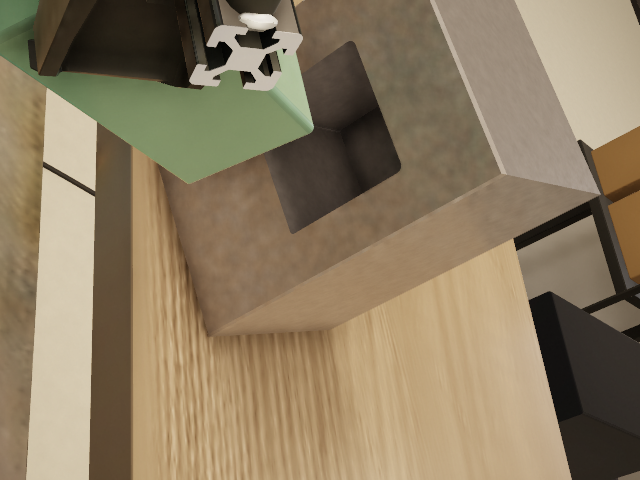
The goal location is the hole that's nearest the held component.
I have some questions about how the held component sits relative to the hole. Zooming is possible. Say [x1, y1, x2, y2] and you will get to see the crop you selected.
[150, 0, 500, 350]
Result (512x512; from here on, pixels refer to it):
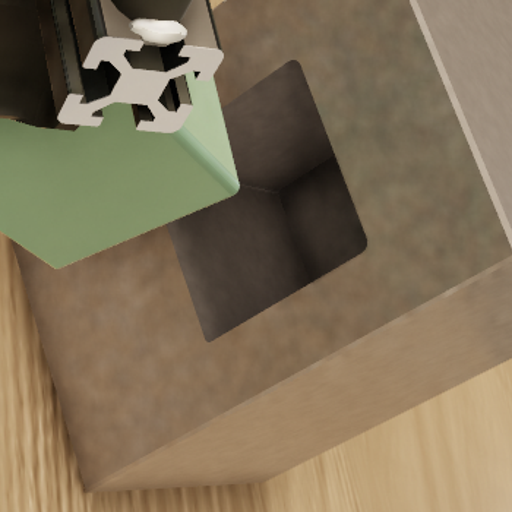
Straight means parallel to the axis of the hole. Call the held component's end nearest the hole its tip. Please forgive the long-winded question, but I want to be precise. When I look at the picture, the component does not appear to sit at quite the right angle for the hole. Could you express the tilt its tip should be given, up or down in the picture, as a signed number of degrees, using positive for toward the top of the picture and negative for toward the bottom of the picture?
+18°
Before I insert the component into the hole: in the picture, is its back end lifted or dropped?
Lifted
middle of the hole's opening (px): (250, 202)
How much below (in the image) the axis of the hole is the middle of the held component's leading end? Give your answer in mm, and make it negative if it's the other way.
-4.3
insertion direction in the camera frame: [0.60, 0.04, 0.80]
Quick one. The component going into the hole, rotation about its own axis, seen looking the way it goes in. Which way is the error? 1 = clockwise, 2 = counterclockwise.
1
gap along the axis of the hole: 20.3 mm
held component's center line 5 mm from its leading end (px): (113, 130)
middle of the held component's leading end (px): (130, 145)
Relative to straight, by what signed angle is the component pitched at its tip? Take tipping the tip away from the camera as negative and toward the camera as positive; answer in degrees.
-8°
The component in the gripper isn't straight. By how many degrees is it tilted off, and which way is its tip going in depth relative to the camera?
8°, tip away from the camera
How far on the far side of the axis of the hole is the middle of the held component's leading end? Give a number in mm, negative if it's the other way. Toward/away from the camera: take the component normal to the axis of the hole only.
+7.8
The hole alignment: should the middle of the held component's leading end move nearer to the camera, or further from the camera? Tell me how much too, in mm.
nearer, 7.8 mm
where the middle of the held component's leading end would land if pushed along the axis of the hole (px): (218, 166)
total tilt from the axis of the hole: 20°
